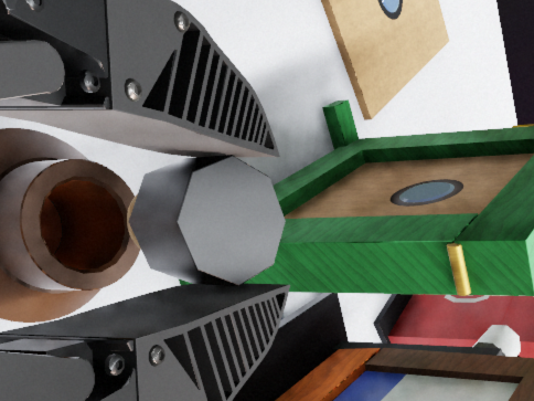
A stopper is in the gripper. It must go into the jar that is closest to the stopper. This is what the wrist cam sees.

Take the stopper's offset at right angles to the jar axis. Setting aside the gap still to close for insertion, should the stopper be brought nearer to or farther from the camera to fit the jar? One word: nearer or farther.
nearer

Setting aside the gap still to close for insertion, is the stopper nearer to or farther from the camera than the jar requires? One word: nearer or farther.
farther

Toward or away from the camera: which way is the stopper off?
Away from the camera

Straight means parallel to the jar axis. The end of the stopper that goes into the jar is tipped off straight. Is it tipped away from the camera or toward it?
away

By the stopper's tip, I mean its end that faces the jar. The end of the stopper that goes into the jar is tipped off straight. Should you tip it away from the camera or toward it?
toward
